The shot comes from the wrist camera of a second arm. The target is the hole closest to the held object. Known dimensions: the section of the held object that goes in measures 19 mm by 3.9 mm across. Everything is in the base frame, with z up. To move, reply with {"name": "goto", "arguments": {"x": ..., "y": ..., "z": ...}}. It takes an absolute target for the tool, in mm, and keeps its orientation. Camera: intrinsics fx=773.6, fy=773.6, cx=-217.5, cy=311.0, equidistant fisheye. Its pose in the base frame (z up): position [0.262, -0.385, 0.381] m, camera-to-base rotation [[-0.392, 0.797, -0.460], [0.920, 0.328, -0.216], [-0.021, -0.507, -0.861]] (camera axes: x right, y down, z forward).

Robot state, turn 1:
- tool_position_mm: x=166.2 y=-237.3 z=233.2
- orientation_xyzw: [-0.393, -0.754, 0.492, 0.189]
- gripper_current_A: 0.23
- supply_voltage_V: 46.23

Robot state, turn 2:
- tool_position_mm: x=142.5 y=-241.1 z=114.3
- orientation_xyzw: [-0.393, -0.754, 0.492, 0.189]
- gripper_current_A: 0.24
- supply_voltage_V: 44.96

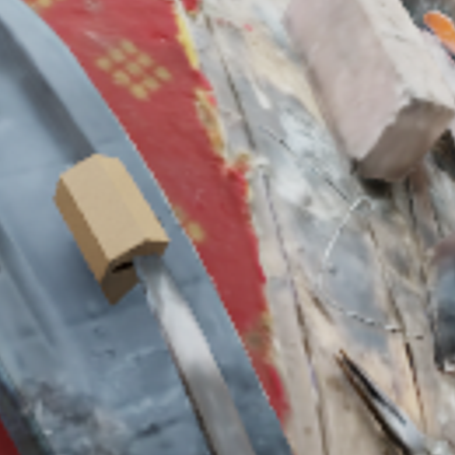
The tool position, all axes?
x=142.5 y=-241.1 z=114.3
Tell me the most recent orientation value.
[-0.393, -0.754, 0.492, 0.189]
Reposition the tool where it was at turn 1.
{"name": "goto", "arguments": {"x": 166.2, "y": -237.3, "z": 233.2}}
